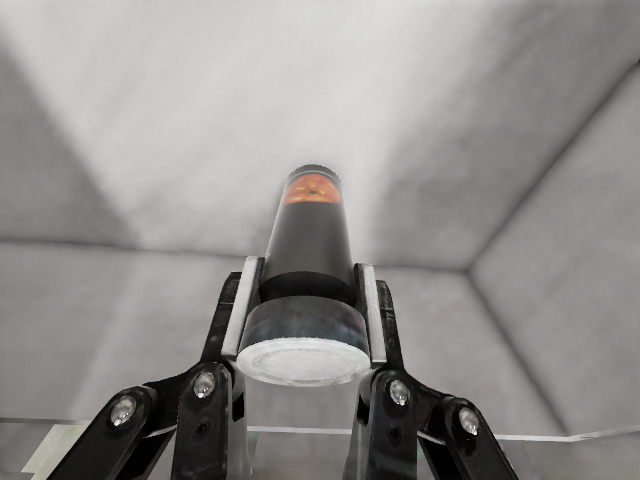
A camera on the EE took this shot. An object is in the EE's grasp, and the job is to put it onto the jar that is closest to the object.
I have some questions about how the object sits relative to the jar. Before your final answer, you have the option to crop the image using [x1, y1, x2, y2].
[230, 210, 430, 410]
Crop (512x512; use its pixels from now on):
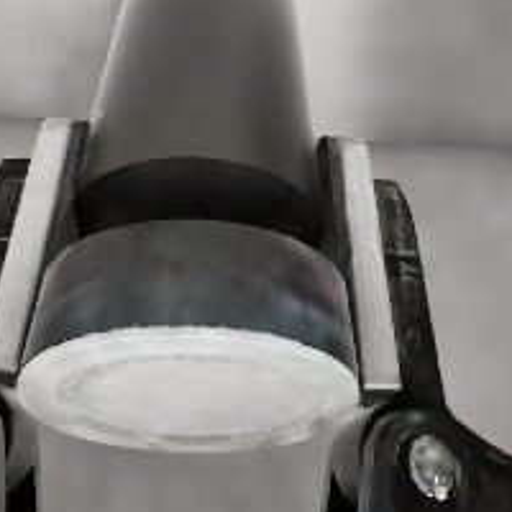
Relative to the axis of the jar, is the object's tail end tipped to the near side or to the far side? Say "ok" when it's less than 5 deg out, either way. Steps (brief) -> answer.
If it were straight, the object would be seen about 64° from end-on
It's seen about 65° from end-on
Its tail end leans 65 - 64 = 1° to the far side, so its leading end points to the near side
Final answer: ok
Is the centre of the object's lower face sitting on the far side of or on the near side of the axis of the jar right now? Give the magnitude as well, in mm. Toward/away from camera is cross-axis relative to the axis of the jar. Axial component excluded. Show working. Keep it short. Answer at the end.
Leading end at [195, 302], jar at [195, 241]
Gap along the axis ≈ 11.3 mm
Pushed straight on, it lands at [200, 229]
Its miss has a component of 12.3 px to the near side
Scale that way ≈ 3.63 px/mm
Offset = 12.3 / 3.63 = 3.4 mm
Final answer: 3.4 mm to the near side
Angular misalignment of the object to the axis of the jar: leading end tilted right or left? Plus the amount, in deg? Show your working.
Leading end at [195, 302]
10 mm back along its center line: [191, 381]
If it were straight, that would be at [190, 381]
The difference has a component of 1.0 px right
At about 8.18 px/mm, that's 1.0 / 8.18 = 0.1 mm
Its tail end leans asin(0.1 / 10) = 1° that way, so its leading end points left
Final answer: 1 deg left
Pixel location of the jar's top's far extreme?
[191, 303]
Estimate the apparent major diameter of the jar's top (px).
263
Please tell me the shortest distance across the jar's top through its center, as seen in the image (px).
146
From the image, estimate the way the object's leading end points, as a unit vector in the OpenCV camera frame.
[0.00, -0.68, 0.73]
